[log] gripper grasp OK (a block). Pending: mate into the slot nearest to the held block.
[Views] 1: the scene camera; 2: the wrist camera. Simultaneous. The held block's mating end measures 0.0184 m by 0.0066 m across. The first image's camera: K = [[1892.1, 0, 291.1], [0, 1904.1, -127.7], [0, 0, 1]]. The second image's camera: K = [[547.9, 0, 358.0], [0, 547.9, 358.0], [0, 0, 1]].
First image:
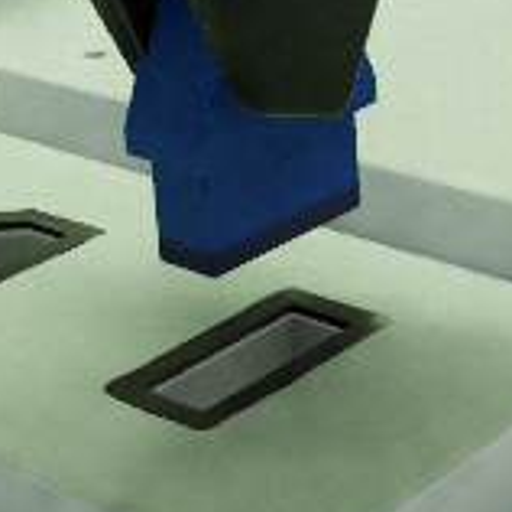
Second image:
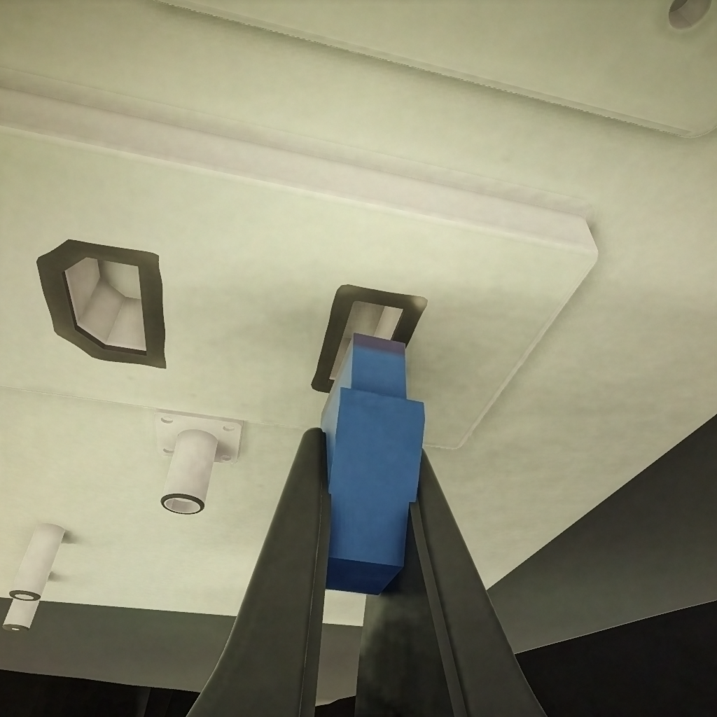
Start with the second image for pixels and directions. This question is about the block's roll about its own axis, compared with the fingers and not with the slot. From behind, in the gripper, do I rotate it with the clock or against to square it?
against

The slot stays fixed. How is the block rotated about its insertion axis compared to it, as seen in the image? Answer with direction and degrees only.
clockwise 2 degrees

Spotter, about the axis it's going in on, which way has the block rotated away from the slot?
Clockwise

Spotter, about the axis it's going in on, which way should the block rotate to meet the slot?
Counterclockwise

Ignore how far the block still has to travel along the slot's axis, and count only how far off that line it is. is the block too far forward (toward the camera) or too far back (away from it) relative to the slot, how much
too far forward, 4 mm

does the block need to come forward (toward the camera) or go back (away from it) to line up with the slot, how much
back, 4 mm
